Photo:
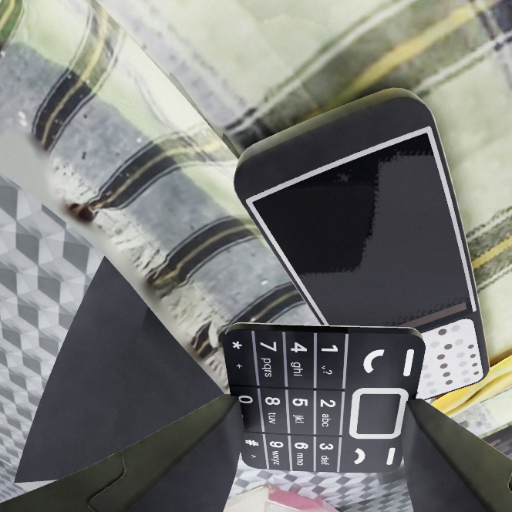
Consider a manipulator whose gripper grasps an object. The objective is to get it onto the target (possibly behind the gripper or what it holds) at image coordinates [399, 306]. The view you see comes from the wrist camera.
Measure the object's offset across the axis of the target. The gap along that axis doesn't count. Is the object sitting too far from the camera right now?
No

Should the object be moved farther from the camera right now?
Yes

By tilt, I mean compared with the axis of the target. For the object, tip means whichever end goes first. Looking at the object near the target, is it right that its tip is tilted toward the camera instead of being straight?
No

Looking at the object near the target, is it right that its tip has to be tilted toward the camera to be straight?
Yes

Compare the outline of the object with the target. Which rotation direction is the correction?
Counterclockwise

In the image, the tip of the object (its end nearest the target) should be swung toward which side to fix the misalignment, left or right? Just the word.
left

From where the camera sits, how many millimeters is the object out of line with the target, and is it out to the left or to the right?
24.7 mm, to the left

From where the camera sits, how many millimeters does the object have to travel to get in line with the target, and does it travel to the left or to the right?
24.7 mm, to the right

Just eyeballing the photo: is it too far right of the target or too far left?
It's too far left.
